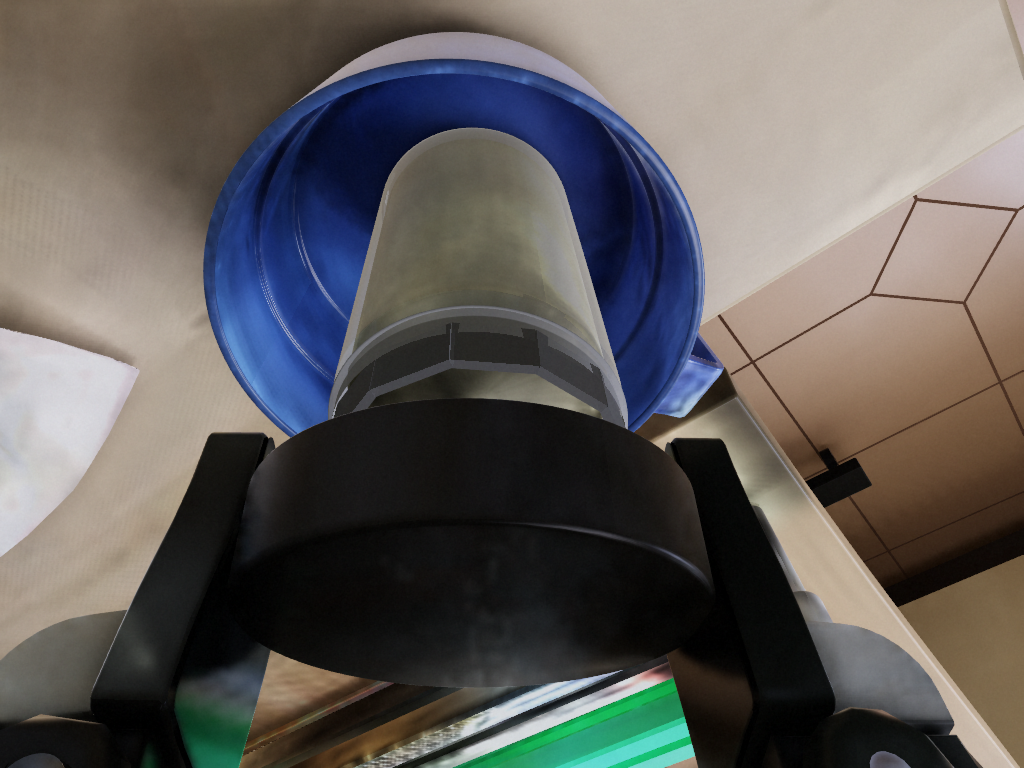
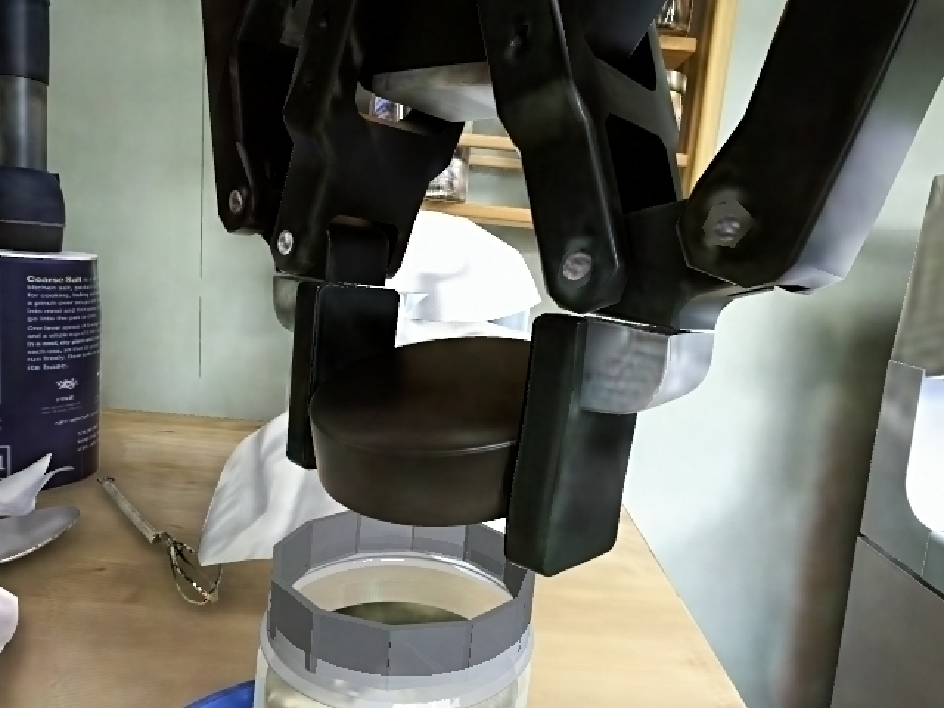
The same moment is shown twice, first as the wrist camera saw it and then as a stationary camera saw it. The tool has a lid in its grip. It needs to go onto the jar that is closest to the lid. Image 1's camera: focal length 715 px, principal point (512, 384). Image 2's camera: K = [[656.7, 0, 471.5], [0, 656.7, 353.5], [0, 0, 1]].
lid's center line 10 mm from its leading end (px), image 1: (475, 600)
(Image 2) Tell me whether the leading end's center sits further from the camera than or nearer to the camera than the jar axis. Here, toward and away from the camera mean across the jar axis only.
further
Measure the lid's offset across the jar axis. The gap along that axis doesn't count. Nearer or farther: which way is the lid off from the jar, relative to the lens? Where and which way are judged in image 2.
Farther
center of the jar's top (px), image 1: (479, 483)
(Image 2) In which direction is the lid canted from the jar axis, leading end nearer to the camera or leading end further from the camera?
further
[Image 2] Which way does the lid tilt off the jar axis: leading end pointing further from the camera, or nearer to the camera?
further
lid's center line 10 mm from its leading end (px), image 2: (451, 397)
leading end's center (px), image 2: (456, 446)
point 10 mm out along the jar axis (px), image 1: (479, 534)
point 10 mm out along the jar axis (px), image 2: (410, 502)
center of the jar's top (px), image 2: (405, 556)
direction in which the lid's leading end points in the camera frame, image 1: [-0.03, -0.79, 0.61]
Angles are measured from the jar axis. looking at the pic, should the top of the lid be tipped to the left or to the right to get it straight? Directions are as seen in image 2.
right
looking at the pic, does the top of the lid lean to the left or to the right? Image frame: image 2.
left
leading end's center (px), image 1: (475, 519)
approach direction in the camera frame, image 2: [-0.09, 0.99, 0.15]
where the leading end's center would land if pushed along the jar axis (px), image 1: (476, 423)
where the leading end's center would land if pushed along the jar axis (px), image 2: (448, 537)
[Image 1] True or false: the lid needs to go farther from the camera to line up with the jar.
True
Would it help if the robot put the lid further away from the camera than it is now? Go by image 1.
Yes
